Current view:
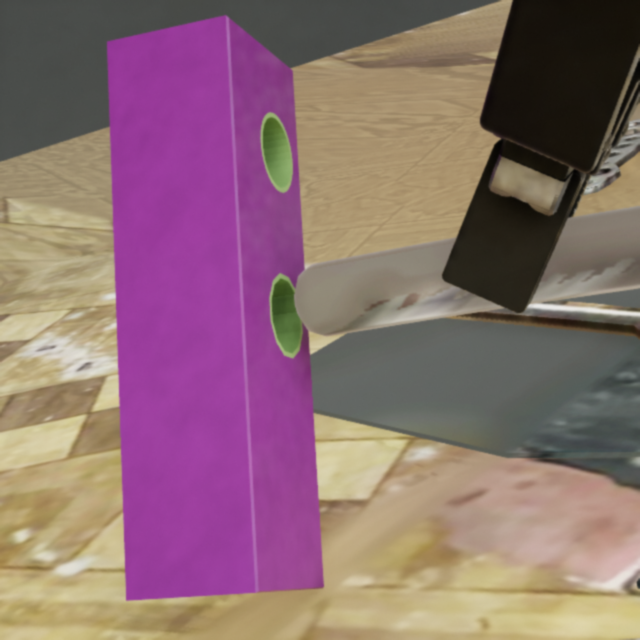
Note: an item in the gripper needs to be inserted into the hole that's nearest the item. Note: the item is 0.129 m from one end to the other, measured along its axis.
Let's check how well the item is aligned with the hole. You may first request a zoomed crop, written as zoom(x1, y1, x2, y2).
zoom(220, 230, 460, 470)
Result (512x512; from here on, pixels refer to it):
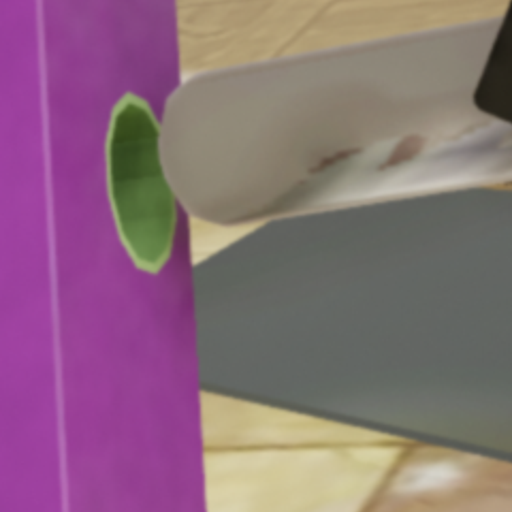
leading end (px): [169, 156]
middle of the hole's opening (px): [141, 183]
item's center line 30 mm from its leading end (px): [388, 120]
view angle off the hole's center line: 68°
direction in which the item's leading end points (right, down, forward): [-0.90, 0.14, 0.41]
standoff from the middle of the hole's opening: 5 mm
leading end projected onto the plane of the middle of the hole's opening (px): [131, 161]
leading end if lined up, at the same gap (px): [180, 178]
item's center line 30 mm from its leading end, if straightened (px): [394, 125]
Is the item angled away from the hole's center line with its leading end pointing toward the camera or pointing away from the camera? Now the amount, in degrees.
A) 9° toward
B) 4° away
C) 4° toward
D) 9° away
B
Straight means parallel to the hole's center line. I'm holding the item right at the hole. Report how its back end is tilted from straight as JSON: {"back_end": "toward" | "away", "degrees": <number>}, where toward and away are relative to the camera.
{"back_end": "toward", "degrees": 4}
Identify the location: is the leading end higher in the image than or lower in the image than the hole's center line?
higher
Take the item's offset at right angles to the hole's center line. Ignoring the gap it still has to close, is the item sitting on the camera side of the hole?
Yes
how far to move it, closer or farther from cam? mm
farther, 3 mm
